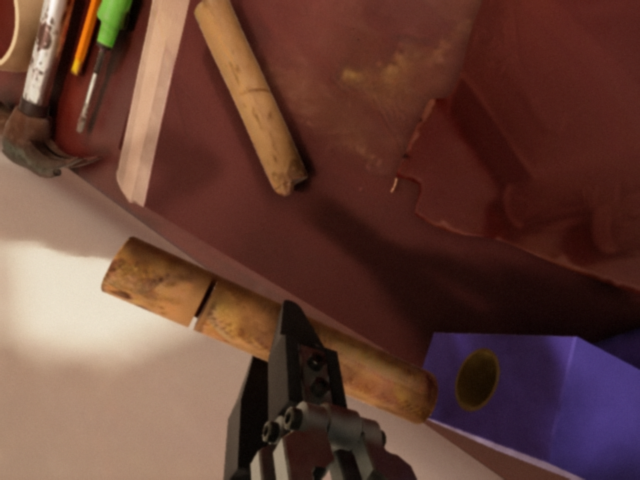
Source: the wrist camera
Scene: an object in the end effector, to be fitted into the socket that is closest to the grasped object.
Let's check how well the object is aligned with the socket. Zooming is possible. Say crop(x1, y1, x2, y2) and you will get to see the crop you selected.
crop(280, 240, 520, 480)
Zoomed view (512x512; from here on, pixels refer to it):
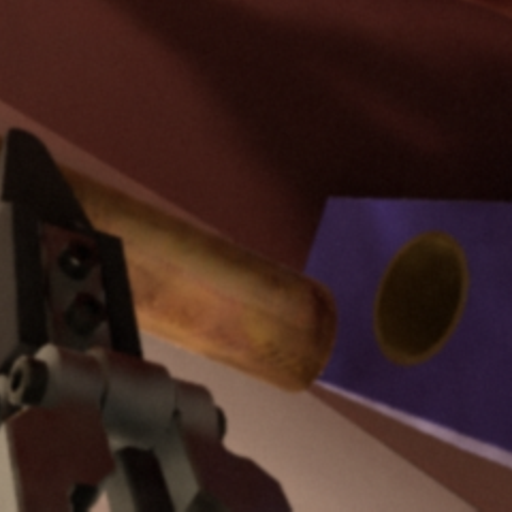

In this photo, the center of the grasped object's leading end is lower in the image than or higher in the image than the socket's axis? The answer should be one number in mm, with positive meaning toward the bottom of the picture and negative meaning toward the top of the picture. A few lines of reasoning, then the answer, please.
Leading end at (305,337), socket at (418,296)
Gap along the axis ≈ 16.1 mm
Pushed straight in, it lands at (368,366)
Its miss has a component of 84.3 px toward the bottom of the picture
Scale that way ≈ 4.89 px/mm
Offset = 84.3 / 4.89 = 17.2 mm
Answer: 17.2

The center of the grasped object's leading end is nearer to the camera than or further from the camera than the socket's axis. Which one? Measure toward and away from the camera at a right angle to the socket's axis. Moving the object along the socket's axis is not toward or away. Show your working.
Leading end at (305,337), socket at (418,296)
Gap along the axis ≈ 16.1 mm
Pushed straight in, it lands at (368,366)
Its miss has a component of 22.1 px further from the camera
Scale that way ≈ 3.01 px/mm
Offset = 22.1 / 3.01 = 7.3 mm
Answer: further

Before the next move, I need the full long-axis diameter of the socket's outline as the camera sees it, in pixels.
123

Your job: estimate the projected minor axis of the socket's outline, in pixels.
77

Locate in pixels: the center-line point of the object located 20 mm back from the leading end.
(224,301)

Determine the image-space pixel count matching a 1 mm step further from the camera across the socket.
3.1

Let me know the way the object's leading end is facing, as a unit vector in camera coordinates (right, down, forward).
[0.87, 0.44, 0.21]

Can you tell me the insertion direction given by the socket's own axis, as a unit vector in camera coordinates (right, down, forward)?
[0.87, 0.45, 0.19]

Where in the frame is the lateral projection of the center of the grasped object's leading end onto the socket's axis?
(354,265)

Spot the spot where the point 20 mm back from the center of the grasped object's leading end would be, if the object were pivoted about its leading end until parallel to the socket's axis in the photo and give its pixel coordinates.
(223,300)
